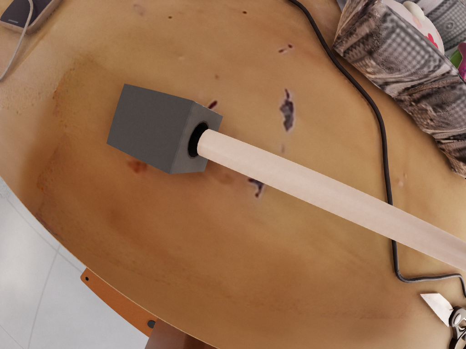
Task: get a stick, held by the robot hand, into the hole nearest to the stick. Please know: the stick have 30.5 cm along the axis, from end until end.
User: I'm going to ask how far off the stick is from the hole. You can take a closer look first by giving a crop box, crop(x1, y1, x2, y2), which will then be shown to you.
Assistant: crop(160, 70, 270, 180)
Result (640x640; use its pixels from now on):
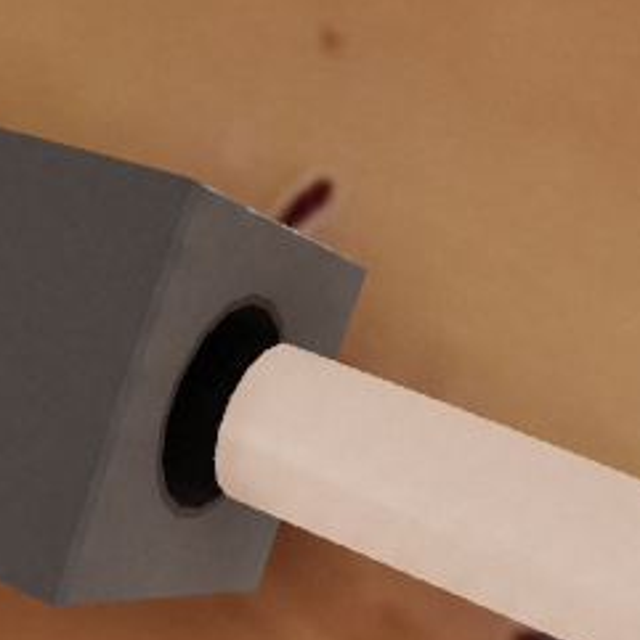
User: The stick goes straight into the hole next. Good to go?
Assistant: Yes. It's lined up and straight, so slide it straight in.
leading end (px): (259, 420)
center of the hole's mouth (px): (224, 407)
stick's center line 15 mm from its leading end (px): (465, 496)
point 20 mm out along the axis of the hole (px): (497, 510)
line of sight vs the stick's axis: 65 deg
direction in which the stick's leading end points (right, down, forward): [-0.89, -0.36, 0.28]
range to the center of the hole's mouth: 9.1 cm
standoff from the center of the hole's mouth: 2.7 mm
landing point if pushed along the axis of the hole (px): (225, 407)
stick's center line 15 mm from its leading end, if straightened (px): (464, 497)
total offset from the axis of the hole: 0.2 mm
